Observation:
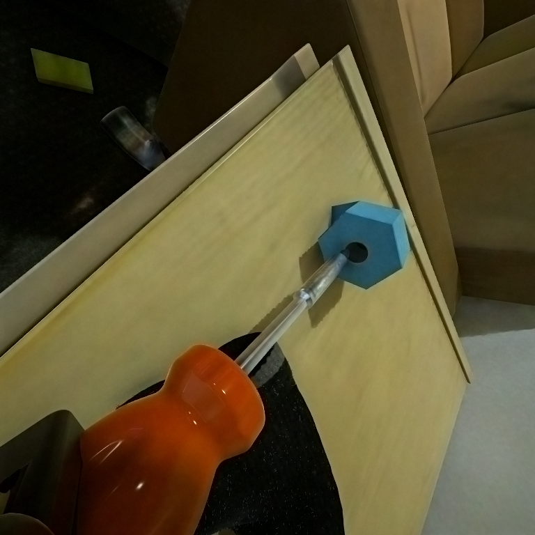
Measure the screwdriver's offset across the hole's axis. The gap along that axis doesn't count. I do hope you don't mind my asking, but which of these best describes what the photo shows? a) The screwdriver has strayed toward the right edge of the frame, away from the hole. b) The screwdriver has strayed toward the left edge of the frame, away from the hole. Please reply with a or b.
b
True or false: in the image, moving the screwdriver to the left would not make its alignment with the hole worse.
False
